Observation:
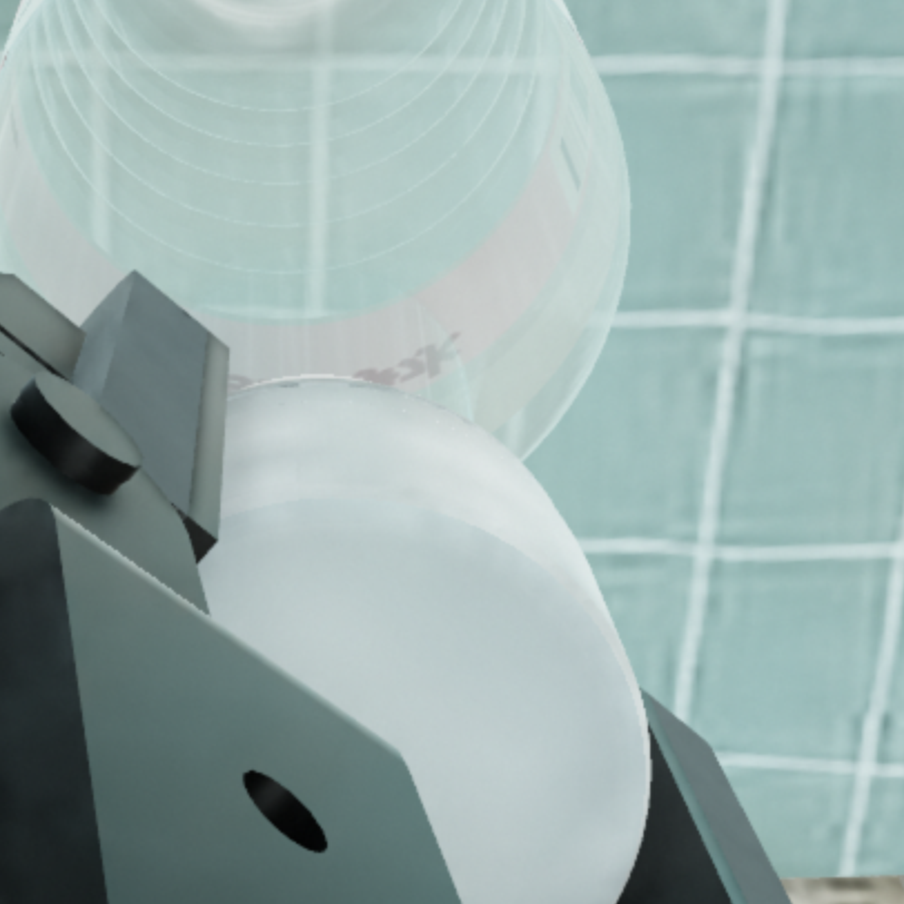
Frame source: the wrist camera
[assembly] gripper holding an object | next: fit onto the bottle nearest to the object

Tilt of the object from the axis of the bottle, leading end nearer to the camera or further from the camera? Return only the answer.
Further

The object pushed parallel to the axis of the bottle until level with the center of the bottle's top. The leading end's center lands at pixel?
(305, 398)

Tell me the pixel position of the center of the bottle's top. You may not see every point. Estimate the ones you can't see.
(314, 536)

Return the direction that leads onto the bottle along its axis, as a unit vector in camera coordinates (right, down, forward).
[0.00, -0.47, 0.88]

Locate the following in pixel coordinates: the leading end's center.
(318, 636)

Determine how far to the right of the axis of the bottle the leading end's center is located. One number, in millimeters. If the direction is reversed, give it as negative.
-0.1

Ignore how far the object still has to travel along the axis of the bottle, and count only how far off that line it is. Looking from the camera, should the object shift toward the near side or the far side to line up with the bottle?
Far side

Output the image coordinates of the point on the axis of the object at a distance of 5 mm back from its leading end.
(321, 669)

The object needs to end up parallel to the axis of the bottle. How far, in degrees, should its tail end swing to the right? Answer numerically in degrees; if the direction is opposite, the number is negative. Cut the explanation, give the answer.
-1

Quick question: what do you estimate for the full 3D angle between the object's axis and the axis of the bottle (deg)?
11 degrees
